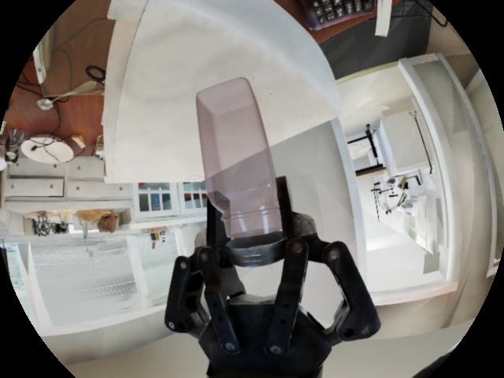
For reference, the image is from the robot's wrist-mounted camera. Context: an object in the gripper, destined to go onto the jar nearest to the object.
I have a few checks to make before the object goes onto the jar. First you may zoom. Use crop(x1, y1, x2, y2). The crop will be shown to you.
crop(200, 180, 320, 300)
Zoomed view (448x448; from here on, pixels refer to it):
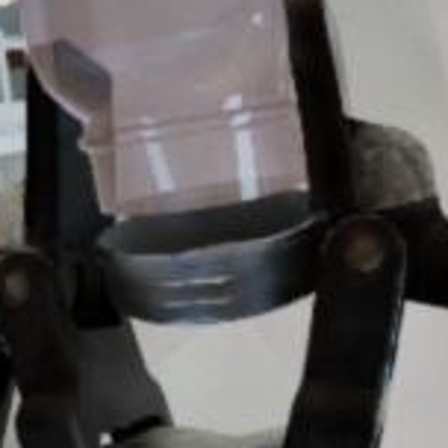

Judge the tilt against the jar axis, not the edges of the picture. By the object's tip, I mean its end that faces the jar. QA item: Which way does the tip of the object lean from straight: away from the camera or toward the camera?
The tip leans 5° toward the camera.

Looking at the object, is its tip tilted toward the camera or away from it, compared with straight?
toward

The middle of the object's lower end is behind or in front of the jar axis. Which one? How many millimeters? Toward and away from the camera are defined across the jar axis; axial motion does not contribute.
Unclear from this view: probably between 1.0 mm in front and 19.0 mm behind. I'd look again from closer, or from another side.

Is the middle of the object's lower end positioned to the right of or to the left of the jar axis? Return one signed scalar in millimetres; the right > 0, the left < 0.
0.2
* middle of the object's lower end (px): [211, 218]
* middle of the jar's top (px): [206, 194]
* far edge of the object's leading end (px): [207, 195]
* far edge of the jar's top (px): [204, 184]
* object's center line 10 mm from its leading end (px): [220, 270]
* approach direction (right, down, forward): [-0.16, -0.98, 0.13]
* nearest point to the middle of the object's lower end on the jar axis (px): [210, 220]
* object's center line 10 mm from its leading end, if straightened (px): [220, 272]
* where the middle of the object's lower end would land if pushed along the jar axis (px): [207, 193]
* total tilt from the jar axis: 5°
